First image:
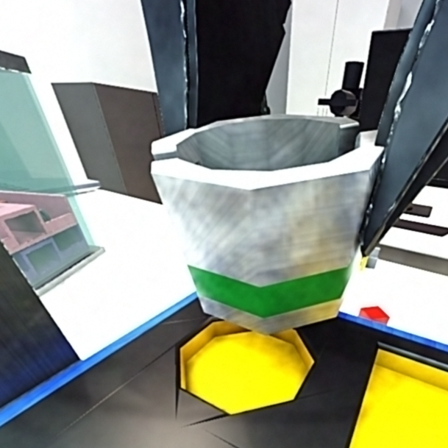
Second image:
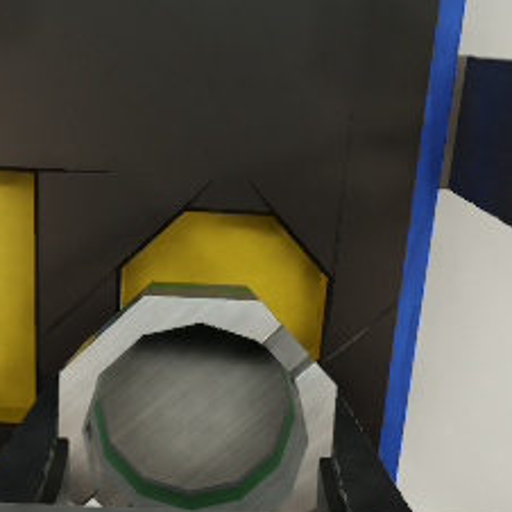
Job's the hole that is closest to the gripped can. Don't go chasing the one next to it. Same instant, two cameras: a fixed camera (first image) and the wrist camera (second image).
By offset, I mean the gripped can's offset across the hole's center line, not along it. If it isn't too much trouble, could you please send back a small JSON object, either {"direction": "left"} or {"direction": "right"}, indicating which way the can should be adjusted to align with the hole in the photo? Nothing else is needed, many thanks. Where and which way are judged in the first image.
{"direction": "left"}
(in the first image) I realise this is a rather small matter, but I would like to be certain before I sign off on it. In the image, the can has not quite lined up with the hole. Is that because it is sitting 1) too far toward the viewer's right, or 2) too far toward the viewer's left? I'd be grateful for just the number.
1
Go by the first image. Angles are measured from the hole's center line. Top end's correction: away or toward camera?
away
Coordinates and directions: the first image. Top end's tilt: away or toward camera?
toward
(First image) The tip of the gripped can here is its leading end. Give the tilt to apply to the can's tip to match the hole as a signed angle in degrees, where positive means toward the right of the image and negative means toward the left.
-6°
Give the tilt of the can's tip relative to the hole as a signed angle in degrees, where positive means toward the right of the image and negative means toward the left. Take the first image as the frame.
+6°
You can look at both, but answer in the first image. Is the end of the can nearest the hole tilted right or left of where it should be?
right
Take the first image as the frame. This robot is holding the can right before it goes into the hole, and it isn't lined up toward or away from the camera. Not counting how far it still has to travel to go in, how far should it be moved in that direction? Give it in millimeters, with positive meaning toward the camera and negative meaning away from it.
+3.1 mm
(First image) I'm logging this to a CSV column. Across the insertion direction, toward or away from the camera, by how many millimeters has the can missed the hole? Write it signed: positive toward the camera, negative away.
-3.1
